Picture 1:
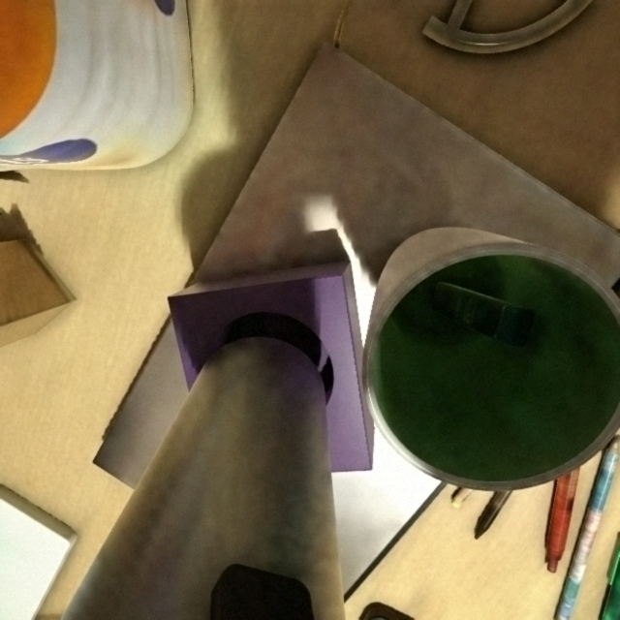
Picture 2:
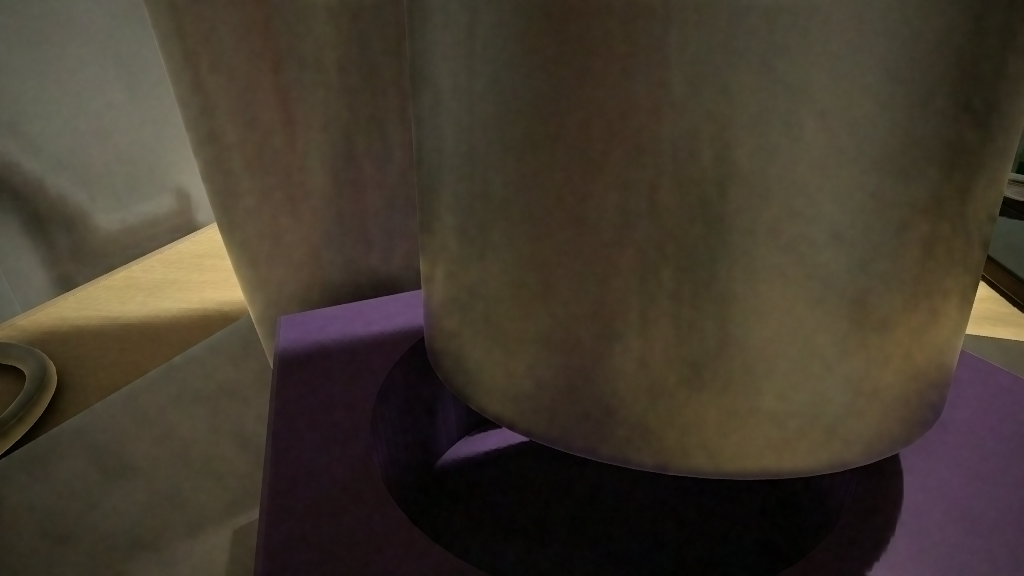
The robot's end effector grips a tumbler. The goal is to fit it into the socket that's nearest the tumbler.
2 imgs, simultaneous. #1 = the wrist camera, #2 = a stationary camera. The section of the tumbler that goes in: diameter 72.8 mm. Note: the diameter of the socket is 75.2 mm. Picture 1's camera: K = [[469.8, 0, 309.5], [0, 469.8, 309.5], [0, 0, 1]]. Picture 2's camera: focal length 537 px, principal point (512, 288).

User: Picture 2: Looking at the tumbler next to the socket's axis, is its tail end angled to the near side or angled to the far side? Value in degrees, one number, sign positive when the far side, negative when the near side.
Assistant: 10
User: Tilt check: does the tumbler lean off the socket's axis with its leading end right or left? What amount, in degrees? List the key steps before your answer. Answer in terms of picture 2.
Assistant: Leading end at (655, 344)
30 mm back along its center line: (672, 149)
If it were straight, that would be at (670, 154)
The difference has a component of 3.0 px right
At about 7.5 px/mm, that's 3.0 / 7.5 = 0.4 mm
Its tail end leans asin(0.4 / 30) = 1° that way, so its leading end points left
Final answer: left, 1 degree
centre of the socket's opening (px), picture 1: (269, 375)
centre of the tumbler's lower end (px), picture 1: (261, 394)
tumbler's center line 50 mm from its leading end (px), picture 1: (250, 446)
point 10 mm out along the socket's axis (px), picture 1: (264, 381)
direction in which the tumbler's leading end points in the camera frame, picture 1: [0.01, -0.32, 0.95]
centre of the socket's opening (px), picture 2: (598, 387)
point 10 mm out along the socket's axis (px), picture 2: (599, 336)
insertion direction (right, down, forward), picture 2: [0.05, 0.89, 0.44]
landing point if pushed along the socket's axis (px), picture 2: (651, 389)
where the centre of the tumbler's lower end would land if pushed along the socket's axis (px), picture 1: (265, 388)
